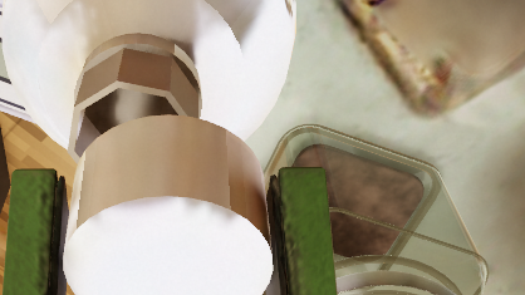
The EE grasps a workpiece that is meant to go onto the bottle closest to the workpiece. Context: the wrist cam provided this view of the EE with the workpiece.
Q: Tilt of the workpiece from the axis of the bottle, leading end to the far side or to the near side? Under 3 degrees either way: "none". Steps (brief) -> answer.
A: If it were straight, the workpiece would be seen about 33° from end-on
It's seen about 45° from end-on
Its back end leans 45 - 33 = 12° to the far side, so its leading end points to the near side
Answer: near side

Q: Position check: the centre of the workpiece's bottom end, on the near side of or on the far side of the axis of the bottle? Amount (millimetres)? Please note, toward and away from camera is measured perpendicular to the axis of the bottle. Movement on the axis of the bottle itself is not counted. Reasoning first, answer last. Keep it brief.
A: Leading end at [169, 188], bottle at [132, 142]
Gap along the axis ≈ 25.8 mm
Pushed straight on, it lands at [172, 119]
Its miss has a component of 26.8 px to the near side
Scale that way ≈ 4.32 px/mm
Offset = 26.8 / 4.32 = 6.2 mm
Answer: near side, 6.2 mm

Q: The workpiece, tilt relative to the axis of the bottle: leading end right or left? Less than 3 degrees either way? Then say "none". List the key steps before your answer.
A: Leading end at [169, 188]
20 mm back along its center line: [168, 277]
If it were straight, that would be at [165, 258]
The difference has a component of 4.3 px right
At about 6.46 px/mm, that's 4.3 / 6.46 = 0.7 mm
Its back end leans asin(0.7 / 20) = 2° that way, so its leading end points left
Answer: none
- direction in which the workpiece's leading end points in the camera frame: [0.00, -0.71, 0.71]
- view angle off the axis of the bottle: 30 degrees
